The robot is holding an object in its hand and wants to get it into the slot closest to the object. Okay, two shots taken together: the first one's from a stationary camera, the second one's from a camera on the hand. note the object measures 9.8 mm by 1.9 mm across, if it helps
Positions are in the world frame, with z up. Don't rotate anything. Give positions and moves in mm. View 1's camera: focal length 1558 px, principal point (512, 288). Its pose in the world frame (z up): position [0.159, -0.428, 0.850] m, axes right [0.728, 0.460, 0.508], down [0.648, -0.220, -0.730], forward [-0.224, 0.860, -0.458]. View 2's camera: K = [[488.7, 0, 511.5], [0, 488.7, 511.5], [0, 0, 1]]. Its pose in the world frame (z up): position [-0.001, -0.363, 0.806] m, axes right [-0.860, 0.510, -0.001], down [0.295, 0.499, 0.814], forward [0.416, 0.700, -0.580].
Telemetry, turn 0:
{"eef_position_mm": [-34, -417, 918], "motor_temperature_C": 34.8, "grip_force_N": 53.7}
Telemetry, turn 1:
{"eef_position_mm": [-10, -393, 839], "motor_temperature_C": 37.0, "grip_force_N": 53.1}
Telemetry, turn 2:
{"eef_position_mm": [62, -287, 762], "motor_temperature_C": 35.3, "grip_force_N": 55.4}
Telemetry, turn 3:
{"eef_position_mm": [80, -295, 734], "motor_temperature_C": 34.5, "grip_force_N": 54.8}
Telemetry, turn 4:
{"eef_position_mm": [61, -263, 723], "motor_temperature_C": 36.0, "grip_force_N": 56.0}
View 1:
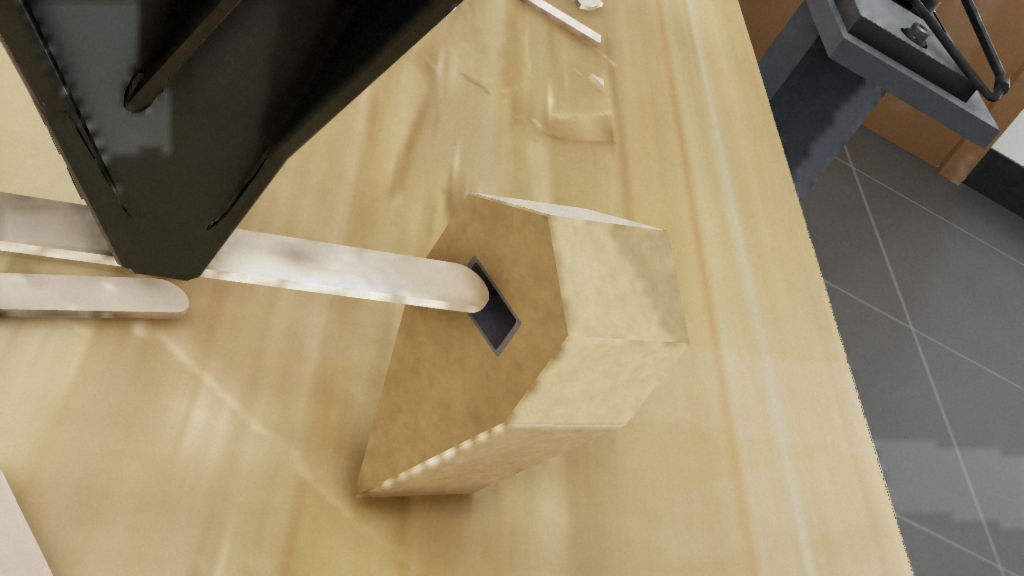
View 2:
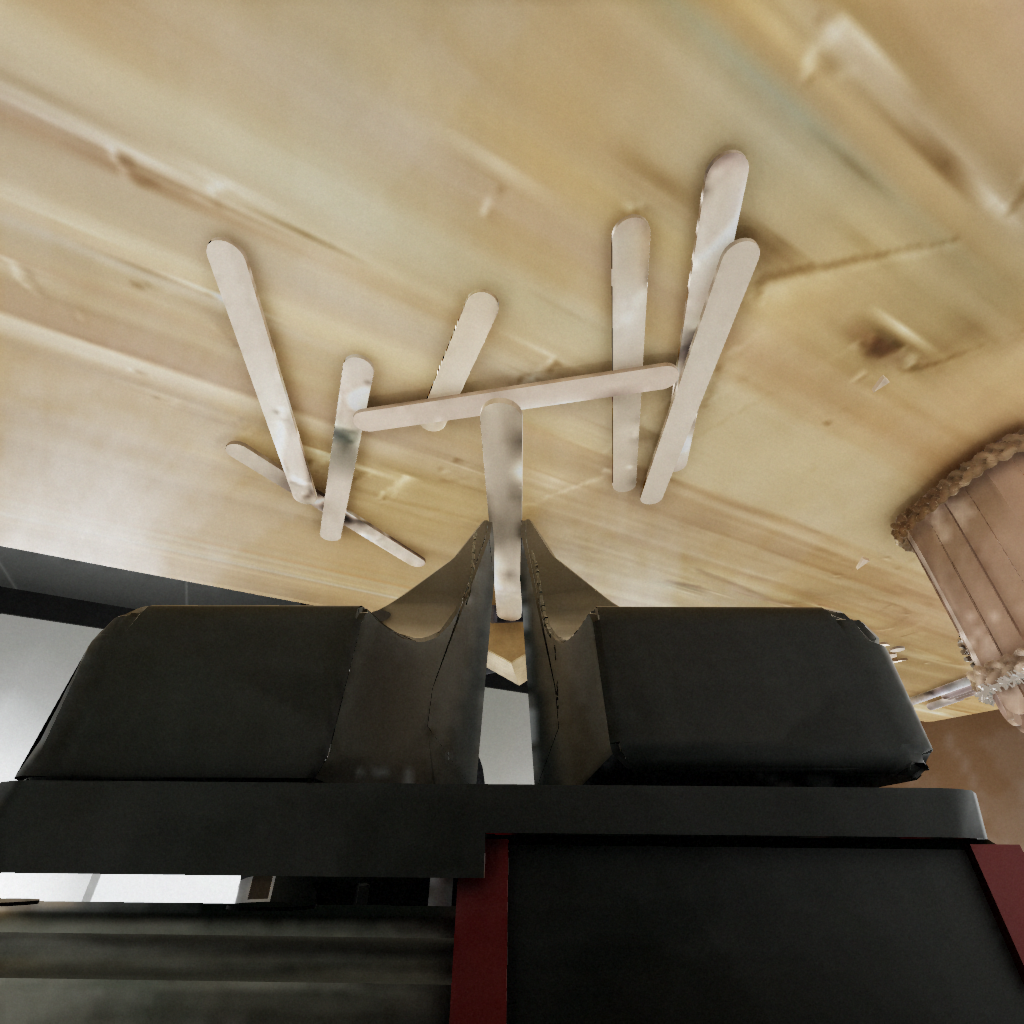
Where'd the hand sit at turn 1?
[-10, -393, 839]
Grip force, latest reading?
56.0 N
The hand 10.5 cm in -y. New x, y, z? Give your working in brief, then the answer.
Now at [61, -263, 723]
Move by [0, -105, 0]
x: 61 + 0 = 61
y: -263 - 105 = -368
z: 723 + 0 = 723
So: [61, -368, 723]
